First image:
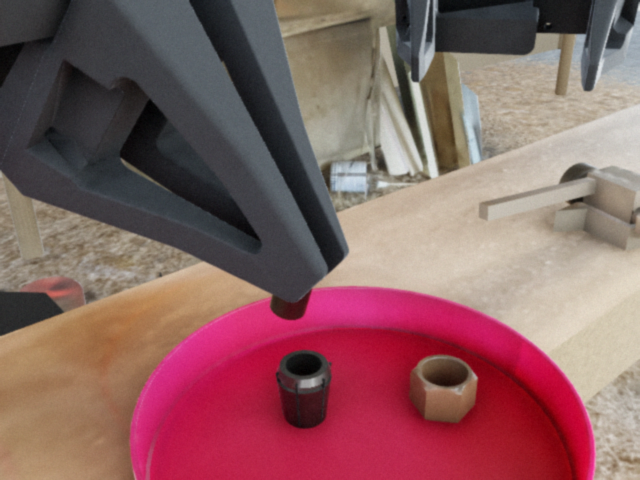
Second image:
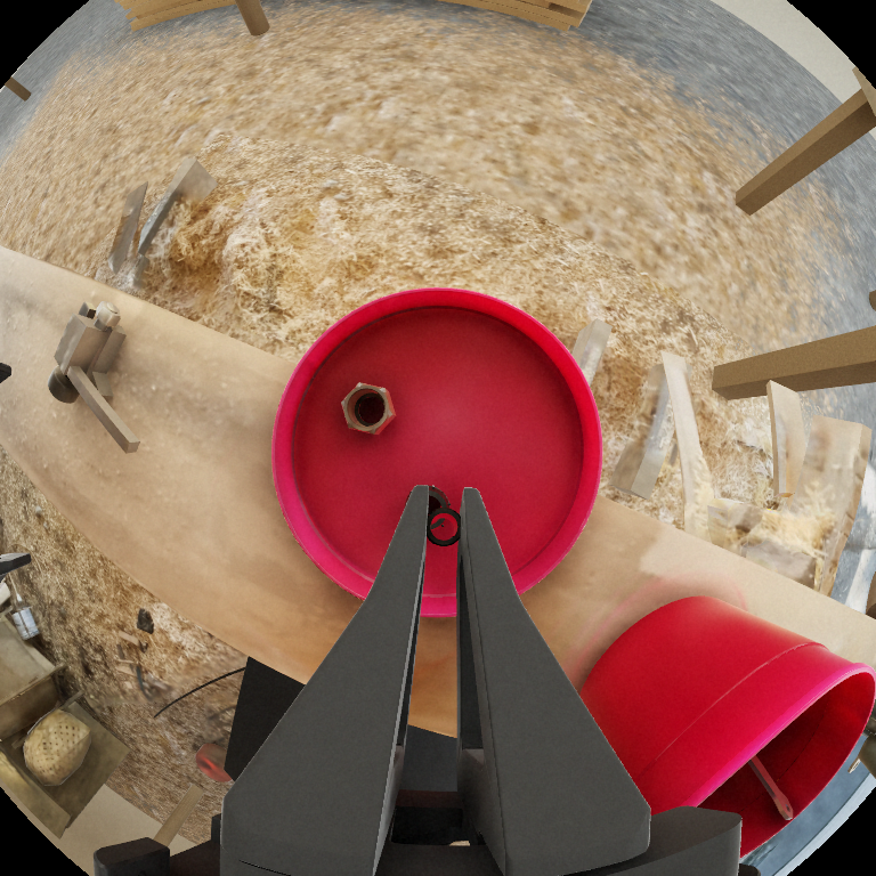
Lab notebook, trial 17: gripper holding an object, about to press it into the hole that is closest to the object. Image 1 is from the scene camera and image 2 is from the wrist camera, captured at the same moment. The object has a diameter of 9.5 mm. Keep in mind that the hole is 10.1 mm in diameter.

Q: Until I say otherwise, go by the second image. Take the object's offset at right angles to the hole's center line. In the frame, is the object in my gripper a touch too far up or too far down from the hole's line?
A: down

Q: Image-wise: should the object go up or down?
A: Up

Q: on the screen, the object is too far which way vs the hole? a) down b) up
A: a

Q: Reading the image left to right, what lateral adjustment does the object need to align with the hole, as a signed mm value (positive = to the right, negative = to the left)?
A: -5.1 mm

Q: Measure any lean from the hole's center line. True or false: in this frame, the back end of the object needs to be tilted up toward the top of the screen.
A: False

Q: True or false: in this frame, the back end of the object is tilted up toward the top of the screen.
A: True
